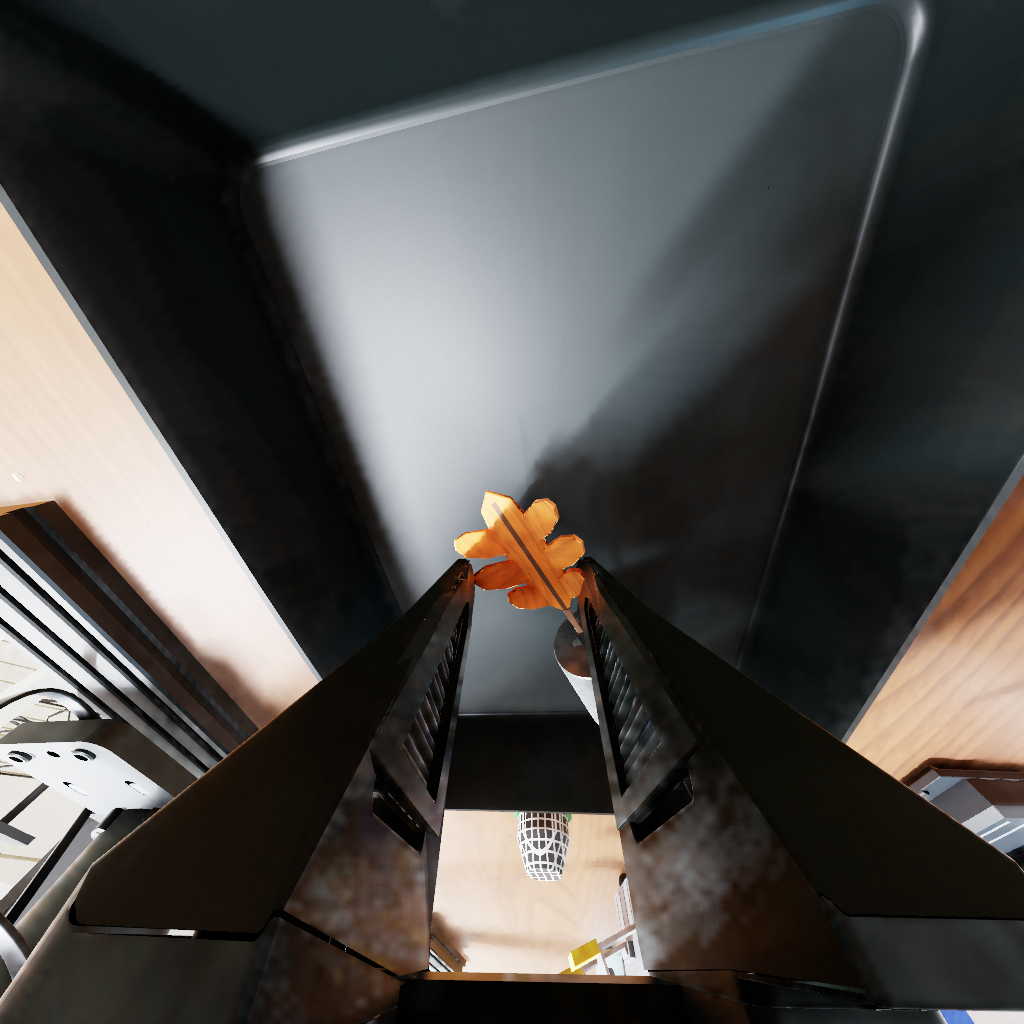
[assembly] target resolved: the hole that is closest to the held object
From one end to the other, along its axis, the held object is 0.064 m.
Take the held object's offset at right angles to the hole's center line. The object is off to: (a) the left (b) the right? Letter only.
a

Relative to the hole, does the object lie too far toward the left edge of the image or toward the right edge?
It lies too far toward the left edge.

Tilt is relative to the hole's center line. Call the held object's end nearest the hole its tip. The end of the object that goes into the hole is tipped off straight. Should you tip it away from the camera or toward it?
toward

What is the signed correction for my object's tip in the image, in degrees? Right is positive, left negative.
-4°

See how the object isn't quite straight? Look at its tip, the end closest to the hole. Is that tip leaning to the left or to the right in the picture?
Right

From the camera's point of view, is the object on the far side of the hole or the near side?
The far side
